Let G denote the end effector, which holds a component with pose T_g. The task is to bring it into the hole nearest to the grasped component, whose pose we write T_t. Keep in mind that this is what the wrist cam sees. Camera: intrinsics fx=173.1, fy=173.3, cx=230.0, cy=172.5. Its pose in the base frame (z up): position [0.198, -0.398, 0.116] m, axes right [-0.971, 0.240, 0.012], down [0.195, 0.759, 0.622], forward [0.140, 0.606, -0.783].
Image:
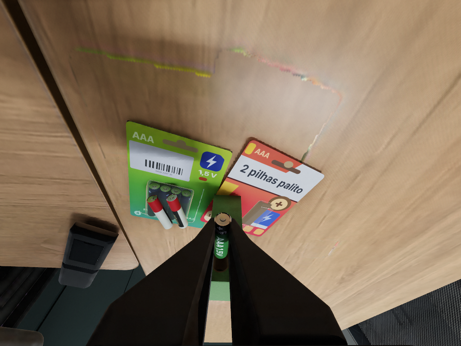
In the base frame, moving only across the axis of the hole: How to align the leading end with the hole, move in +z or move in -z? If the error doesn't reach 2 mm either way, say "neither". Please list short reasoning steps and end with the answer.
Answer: Move right ≈ 0.3 mm, along [-0.95, 0.31, 0.05]
Move away from the camera ≈ -6.4 mm, along [-0.05, 0.02, -1.00]
z: 0.3 × 0.05 + -6.4 × -1.0 = 6.4 mm
Answer: +z

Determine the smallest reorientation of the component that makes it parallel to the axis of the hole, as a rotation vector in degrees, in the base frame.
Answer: [2, -1, -1]

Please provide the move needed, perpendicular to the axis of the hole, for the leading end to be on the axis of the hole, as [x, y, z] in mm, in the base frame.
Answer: [0.0, 0.0, 6.4]

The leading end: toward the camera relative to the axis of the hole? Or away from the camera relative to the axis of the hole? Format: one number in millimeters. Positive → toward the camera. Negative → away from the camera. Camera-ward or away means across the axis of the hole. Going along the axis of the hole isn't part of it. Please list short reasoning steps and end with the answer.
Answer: Leading end at (220, 252), hole at (220, 262)
Gap along the axis ≈ 2.5 mm
Pushed straight in, it lands at (220, 253)
Its miss has a component of 8.5 px away from the camera
Scale that way ≈ 1.33 px/mm
Offset = 8.5 / 1.33 = 6.4 mm
Answer: -6.4

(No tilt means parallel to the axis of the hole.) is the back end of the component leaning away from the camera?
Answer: no
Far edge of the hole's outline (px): (221, 254)
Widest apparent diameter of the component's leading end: 14 px
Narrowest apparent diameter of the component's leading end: 13 px
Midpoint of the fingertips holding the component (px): (222, 225)
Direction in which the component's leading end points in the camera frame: [-0.07, 0.76, 0.65]
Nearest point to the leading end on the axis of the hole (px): (220, 260)
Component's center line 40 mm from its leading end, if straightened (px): (223, 220)
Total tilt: 2°
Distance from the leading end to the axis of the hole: 6.4 mm
